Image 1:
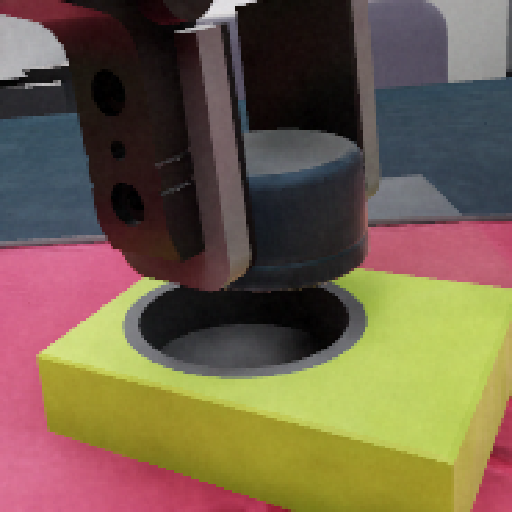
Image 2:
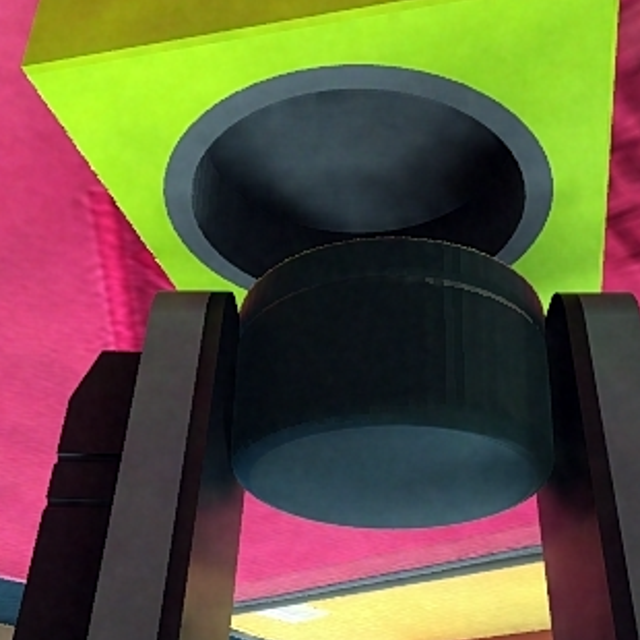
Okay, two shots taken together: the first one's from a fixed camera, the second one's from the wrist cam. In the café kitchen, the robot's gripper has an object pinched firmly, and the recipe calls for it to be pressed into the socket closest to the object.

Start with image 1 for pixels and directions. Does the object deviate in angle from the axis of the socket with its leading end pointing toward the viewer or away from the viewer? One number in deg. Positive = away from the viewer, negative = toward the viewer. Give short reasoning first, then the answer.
If it were straight, the object would be seen about 68° from end-on
It's seen about 68° from end-on
Its rear end leans 68 - 68 = 0°
Final answer: 0
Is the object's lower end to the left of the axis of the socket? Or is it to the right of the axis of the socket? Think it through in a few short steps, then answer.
Leading end at (269, 251), socket at (241, 315)
Gap along the axis ≈ 11.5 mm
Pushed straight in, it lands at (273, 314)
Its miss has a component of 32.7 px to the right
Scale that way ≈ 5.91 px/mm
Offset = 32.7 / 5.91 = 5.5 mm
Final answer: right
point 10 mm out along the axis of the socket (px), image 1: (236, 262)
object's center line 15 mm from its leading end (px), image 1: (263, 166)
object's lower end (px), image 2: (390, 325)
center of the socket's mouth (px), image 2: (357, 212)
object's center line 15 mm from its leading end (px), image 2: (391, 458)
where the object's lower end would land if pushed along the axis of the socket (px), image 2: (388, 236)
